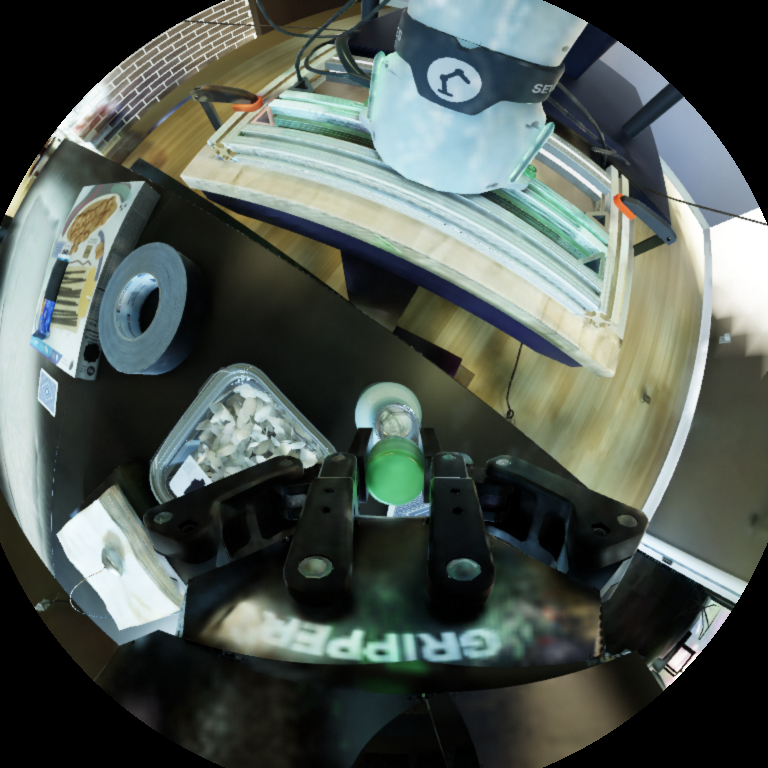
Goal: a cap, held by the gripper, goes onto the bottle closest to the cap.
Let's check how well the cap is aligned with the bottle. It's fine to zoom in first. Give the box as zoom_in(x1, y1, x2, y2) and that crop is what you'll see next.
zoom_in(290, 360, 450, 520)
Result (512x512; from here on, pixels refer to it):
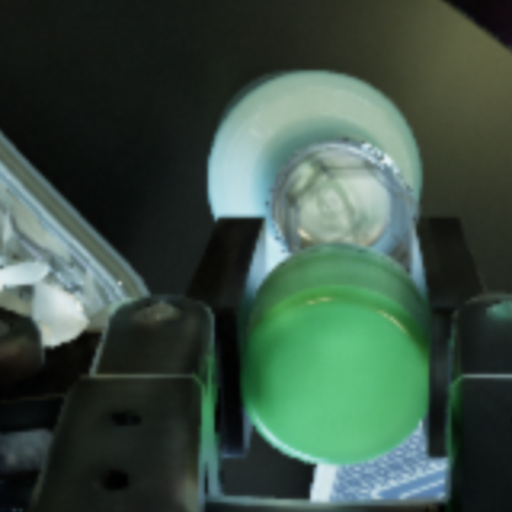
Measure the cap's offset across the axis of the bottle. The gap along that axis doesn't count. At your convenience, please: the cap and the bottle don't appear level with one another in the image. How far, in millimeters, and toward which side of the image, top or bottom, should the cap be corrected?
Toward the top, 12.4 mm
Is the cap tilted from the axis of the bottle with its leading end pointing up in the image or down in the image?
up
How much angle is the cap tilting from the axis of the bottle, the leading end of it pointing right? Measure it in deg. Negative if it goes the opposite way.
7.0
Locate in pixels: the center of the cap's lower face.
(338, 327)
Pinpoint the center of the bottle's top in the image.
(355, 232)
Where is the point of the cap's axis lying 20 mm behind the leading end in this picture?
(336, 382)
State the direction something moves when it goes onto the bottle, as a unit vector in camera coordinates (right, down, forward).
[-0.07, -0.01, 1.00]
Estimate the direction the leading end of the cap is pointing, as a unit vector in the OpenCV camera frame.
[0.05, -0.08, 1.00]
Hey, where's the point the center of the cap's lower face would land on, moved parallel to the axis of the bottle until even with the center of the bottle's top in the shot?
(332, 313)
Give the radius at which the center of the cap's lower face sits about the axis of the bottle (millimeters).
12.9 mm
